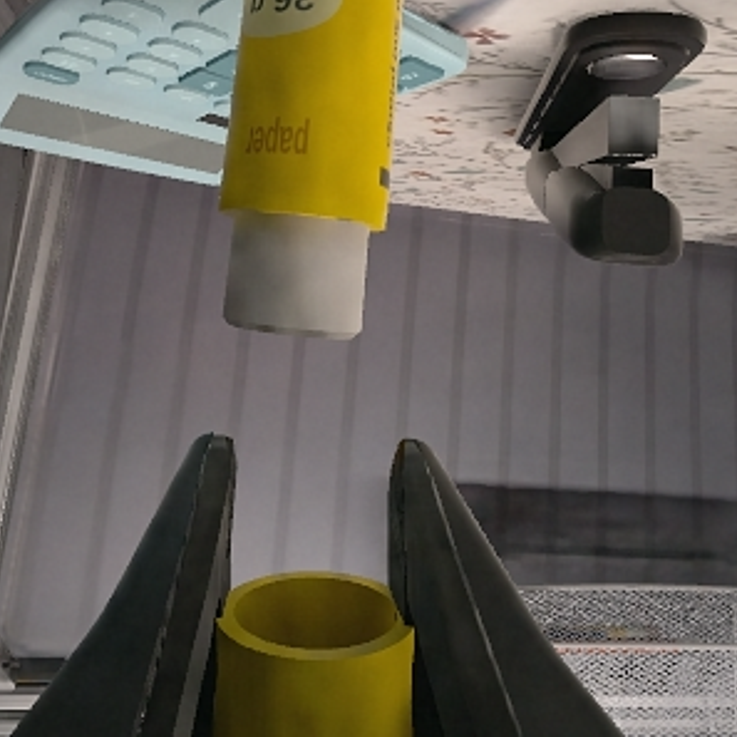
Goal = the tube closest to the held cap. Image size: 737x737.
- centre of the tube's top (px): (290, 330)

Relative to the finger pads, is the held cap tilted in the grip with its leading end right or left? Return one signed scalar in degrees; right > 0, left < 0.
-1
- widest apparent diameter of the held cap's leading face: 201 px
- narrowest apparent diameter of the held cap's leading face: 88 px
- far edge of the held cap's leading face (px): (316, 571)

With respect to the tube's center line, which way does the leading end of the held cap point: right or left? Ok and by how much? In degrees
left, 6°

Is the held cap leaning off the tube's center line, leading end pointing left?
yes
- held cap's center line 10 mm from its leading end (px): (316, 700)

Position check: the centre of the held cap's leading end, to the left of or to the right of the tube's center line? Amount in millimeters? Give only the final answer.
right, 6.8 mm

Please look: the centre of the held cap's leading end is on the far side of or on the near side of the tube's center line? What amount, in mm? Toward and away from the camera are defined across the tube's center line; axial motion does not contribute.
Hard to tell from this view: probably between 6.0 mm to the near side and 12.0 mm to the far side. I'd look again from closer, or from another side.

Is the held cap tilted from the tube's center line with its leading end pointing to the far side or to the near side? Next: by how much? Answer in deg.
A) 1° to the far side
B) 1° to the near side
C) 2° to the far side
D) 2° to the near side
C
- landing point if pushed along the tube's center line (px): (338, 336)
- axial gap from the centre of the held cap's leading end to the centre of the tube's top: 34.2 mm
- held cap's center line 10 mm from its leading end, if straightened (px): (308, 697)
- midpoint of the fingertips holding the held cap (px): (314, 477)
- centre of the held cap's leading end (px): (315, 609)
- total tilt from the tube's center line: 6°
